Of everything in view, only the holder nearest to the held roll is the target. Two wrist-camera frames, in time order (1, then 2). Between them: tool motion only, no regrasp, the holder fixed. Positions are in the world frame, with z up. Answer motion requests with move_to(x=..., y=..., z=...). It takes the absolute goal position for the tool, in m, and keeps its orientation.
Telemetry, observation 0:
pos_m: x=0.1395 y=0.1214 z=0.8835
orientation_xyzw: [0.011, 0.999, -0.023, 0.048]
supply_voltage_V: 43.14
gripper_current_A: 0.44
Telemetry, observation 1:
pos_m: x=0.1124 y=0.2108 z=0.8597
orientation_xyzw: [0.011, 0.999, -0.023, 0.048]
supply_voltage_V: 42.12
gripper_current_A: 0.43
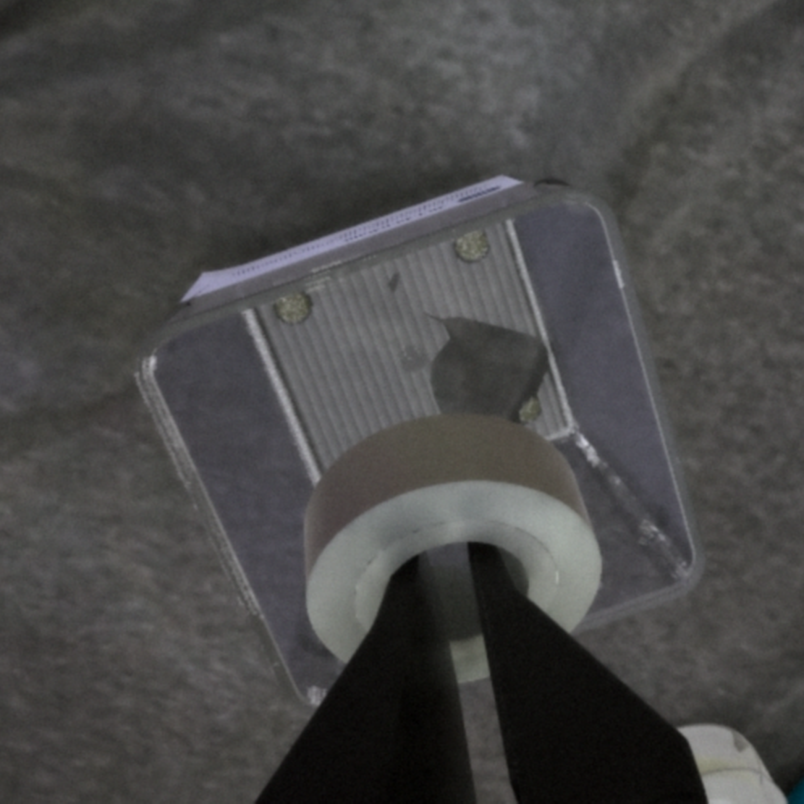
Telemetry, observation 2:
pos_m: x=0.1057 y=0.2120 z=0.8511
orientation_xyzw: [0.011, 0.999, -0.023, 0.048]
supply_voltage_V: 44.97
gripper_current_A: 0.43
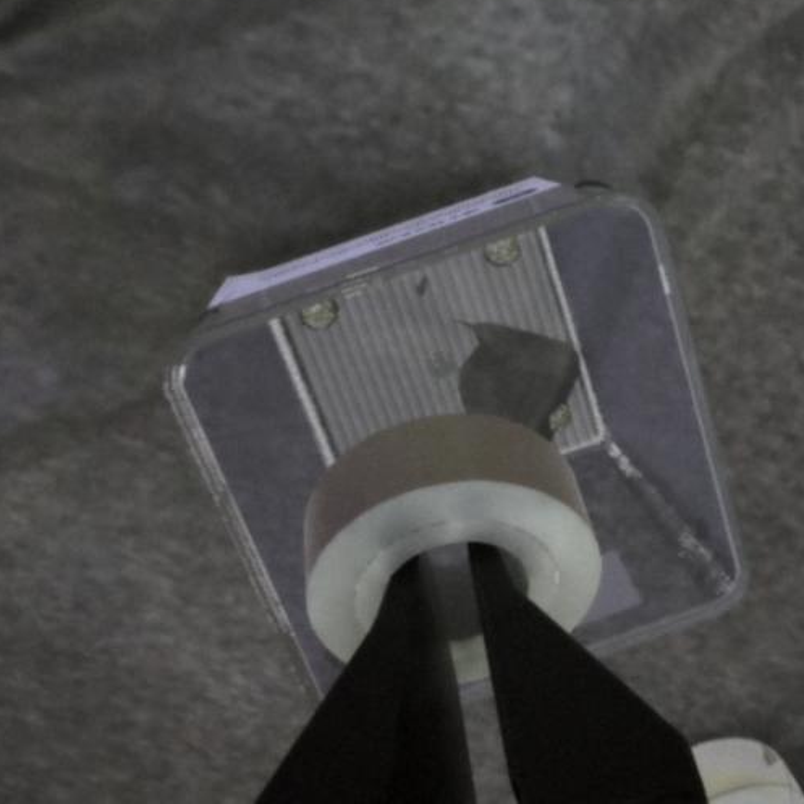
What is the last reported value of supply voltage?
44.97 V
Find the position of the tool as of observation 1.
x=0.1124 y=0.2108 z=0.8597
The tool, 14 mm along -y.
move_to(x=0.1057, y=0.1980, z=0.8511)
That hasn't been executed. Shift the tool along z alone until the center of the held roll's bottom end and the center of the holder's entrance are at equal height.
move_to(x=0.1057, y=0.2120, z=0.8403)
